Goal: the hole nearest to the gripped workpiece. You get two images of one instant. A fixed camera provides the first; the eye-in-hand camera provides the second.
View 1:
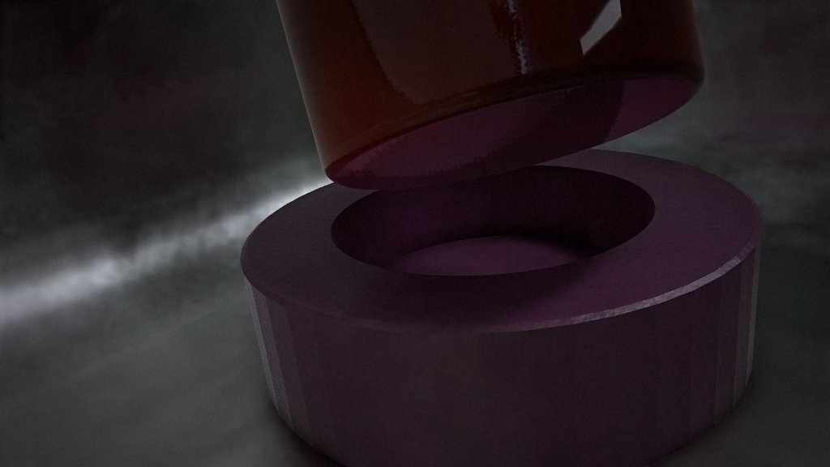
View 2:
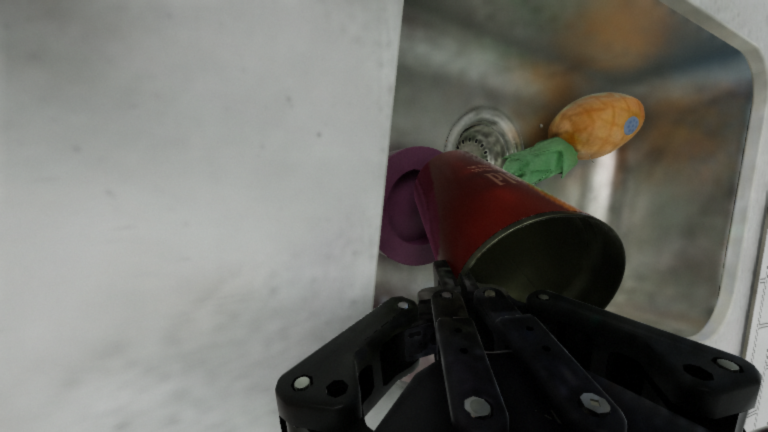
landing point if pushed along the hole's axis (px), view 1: (516, 249)
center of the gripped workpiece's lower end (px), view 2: (451, 187)
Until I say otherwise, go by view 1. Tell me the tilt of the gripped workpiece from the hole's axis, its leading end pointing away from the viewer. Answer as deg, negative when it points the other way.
-24
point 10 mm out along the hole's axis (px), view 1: (484, 167)
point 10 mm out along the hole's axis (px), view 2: (427, 207)
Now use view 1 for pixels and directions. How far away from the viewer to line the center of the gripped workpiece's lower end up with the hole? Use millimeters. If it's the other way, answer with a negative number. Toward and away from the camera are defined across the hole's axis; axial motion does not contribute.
25.7
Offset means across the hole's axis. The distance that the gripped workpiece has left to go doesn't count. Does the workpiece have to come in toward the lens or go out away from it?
out
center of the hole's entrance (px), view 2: (421, 207)
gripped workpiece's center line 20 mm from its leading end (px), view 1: (486, 42)
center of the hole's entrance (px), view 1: (487, 209)
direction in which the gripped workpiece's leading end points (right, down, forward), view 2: [-0.12, -0.45, 0.88]
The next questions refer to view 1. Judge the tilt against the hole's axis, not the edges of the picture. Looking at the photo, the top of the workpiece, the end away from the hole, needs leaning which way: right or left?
right
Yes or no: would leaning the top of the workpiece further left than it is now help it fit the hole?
no
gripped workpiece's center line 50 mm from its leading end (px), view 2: (471, 211)
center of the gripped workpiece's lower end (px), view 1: (510, 145)
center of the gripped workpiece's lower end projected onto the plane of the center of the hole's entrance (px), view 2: (438, 186)
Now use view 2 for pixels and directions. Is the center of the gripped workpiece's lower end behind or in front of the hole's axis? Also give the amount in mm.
behind, 16.4 mm
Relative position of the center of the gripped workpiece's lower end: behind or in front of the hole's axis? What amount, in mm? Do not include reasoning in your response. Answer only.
behind, 16.4 mm
